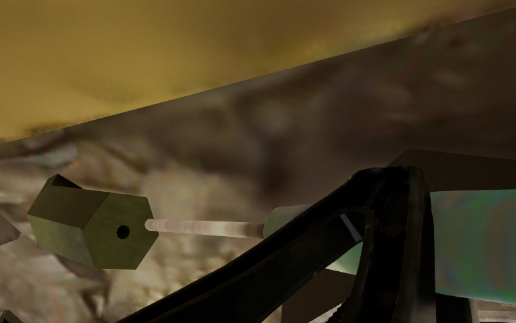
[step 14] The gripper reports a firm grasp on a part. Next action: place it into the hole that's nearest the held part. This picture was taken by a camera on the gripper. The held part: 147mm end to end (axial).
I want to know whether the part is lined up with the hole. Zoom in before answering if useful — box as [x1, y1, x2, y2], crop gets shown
[90, 150, 210, 270]
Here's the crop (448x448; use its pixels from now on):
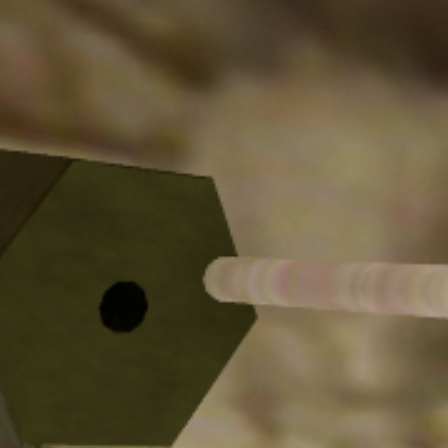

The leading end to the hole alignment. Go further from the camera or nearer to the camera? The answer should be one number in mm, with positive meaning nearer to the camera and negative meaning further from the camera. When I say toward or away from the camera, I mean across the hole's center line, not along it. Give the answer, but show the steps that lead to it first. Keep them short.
Leading end at (215,278), hole at (123,307)
Gap along the axis ≈ 8.6 mm
Pushed straight in, it lands at (166,268)
Its miss has a component of 31.0 px further from the camera
Scale that way ≈ 9.75 px/mm
Offset = 31.0 / 9.75 = 3.2 mm
Final answer: +3.2

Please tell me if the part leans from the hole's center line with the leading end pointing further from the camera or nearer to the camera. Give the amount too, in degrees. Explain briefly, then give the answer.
Leading end at (215,278)
30 mm back along its center line: (414,289)
If it were straight, that would be at (421,319)
The difference has a component of 12.9 px nearer to the camera
At about 10.33 px/mm, that's 12.9 / 10.33 = 1.2 mm
Its tail end leans asin(1.2 / 30) = 2° that way, so its leading end points further from the camera
Final answer: further, 2°

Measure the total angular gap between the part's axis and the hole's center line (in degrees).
5°
